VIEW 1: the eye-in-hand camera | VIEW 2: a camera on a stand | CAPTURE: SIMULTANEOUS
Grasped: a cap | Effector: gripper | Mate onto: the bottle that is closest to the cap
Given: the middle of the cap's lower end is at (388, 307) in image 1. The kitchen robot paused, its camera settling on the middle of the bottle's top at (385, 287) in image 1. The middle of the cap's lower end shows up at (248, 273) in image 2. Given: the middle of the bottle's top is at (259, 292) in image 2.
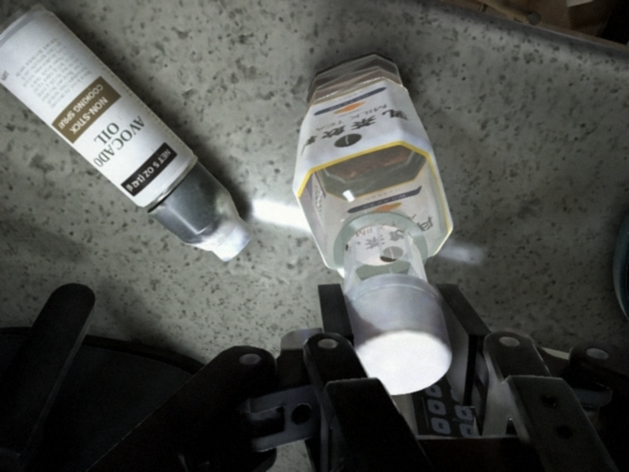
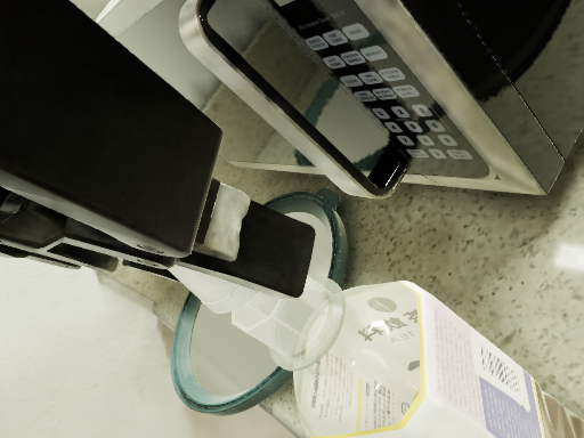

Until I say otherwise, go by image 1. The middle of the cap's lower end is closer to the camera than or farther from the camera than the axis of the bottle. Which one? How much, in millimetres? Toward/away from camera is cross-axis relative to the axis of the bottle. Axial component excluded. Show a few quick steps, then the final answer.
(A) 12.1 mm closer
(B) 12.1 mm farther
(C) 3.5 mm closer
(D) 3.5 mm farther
Image 1: leading end at (388, 307), bottle at (385, 287)
Image 2: leading end at (248, 273), bottle at (259, 292)
Let g be the gap along the axis, d the offset away from image 1's camera, and s the offset to the right in image 1
s ≈ 0.1 mm
In image 1 it looks 6.4 mm out along the axis: 0.59 g + 0.81 d = 6.4
In image 2 it looks 6.1 mm out along the axis: 0.85 g + 0.25 d + 0.47 s = 6.1
Solving: g = 6.1 mm, d = 3.5 mm
=> D

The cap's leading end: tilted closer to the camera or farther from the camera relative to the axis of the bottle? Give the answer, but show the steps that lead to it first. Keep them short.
If it were straight, the cap would be seen about 38° from end-on
It's seen about 50° from end-on
Its rear end leans 50 - 38 = 12° farther from the camera, so its leading end points closer to the camera
=> Closer

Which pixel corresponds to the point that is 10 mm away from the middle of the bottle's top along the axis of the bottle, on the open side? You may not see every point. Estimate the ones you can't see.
(388, 306)

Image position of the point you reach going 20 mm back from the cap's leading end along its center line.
(397, 361)

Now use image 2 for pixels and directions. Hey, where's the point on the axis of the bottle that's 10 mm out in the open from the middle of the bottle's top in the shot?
(236, 276)

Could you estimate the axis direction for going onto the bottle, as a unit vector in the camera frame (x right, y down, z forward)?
[0.68, 0.54, 0.50]

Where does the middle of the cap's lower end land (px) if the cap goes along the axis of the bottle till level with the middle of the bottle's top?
(262, 282)

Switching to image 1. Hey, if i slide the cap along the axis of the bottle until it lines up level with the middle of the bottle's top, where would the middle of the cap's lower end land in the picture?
(387, 295)

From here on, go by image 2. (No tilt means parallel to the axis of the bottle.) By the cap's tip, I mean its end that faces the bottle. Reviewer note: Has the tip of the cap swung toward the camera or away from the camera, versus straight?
The tip has swung 7° toward the camera.

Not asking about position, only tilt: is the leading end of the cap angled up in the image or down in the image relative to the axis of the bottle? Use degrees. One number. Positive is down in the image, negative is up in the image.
10

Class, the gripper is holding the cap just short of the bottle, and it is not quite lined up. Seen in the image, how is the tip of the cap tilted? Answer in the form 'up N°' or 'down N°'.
down 10°
